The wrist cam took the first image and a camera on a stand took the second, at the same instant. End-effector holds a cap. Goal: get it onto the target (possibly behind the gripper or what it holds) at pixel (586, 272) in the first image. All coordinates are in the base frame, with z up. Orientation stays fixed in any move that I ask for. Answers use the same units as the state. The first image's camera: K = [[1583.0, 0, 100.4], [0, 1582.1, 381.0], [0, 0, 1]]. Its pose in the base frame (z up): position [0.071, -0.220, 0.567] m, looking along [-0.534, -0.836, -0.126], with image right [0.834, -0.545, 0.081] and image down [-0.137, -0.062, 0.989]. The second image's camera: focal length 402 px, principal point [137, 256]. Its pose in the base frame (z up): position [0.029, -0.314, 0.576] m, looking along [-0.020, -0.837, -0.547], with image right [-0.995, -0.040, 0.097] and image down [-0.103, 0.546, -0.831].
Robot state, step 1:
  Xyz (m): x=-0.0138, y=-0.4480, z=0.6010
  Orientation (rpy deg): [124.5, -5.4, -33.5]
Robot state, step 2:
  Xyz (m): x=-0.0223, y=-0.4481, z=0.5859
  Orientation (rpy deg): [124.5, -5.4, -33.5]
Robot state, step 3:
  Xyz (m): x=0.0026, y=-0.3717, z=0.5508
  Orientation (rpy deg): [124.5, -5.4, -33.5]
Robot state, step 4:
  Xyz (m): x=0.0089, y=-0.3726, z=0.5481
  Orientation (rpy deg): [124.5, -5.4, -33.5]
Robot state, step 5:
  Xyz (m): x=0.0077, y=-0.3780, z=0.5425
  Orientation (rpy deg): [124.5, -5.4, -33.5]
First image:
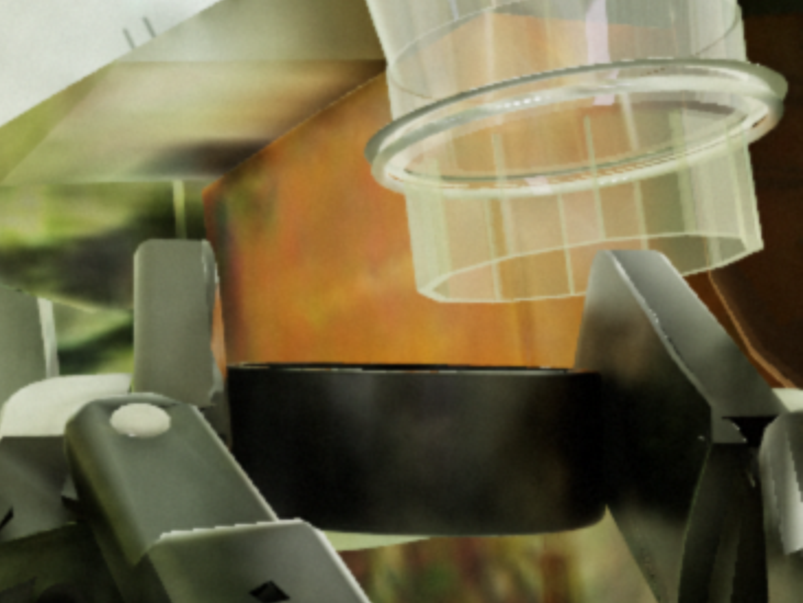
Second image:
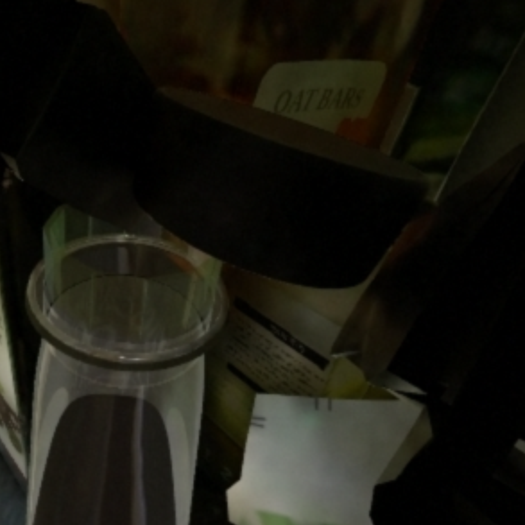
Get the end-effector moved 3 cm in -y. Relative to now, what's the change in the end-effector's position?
x=0.0000, y=-0.0300, z=0.0000

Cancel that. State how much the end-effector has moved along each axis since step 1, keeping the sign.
x=0.0215, y=0.0700, z=-0.0585
